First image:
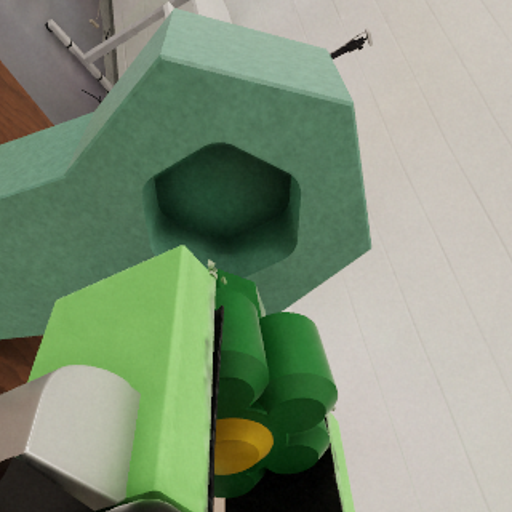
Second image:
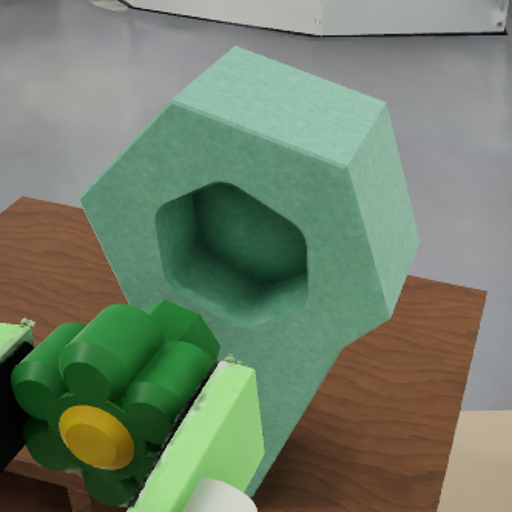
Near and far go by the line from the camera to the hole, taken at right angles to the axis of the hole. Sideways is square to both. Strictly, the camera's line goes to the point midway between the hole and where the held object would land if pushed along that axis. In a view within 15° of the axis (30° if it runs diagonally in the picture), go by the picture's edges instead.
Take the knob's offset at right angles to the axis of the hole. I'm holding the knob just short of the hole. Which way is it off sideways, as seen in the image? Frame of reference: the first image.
Left.
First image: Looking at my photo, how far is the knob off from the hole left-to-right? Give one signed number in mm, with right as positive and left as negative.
-2 mm
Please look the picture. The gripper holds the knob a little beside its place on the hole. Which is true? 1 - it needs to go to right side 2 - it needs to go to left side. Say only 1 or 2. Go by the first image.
1
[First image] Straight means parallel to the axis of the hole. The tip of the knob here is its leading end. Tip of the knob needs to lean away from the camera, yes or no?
No
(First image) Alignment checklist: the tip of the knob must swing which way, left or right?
right
